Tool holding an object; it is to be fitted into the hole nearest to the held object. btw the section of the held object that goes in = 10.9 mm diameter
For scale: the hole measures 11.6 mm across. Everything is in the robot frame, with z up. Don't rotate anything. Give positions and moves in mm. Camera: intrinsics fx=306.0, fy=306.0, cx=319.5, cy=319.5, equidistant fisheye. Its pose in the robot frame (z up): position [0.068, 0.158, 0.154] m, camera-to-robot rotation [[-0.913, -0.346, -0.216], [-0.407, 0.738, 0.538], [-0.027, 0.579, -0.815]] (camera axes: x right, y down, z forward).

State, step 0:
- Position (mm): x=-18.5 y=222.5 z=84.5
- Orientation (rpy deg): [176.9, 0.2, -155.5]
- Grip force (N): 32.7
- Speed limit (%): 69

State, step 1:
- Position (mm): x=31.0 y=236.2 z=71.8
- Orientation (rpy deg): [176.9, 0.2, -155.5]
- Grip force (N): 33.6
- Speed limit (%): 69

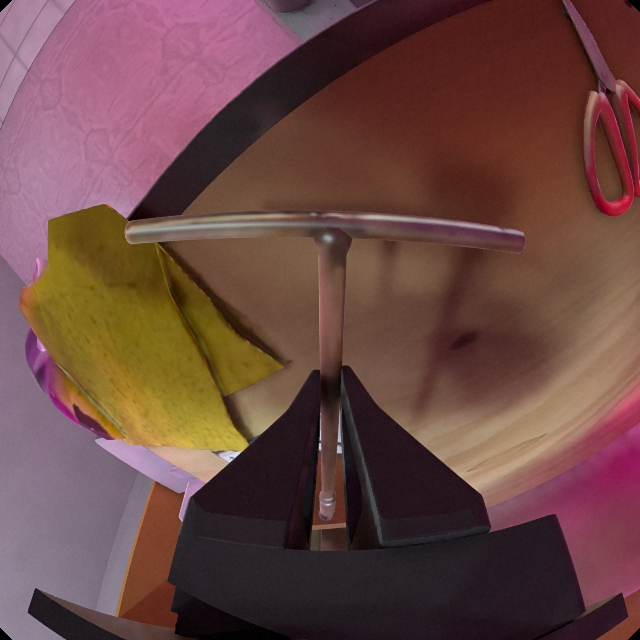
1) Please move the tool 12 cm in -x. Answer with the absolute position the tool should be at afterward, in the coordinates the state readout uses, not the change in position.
x=-89.0 y=236.2 z=71.8
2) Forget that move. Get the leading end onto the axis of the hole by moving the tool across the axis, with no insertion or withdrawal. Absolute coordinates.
x=22.3 y=235.7 z=65.4
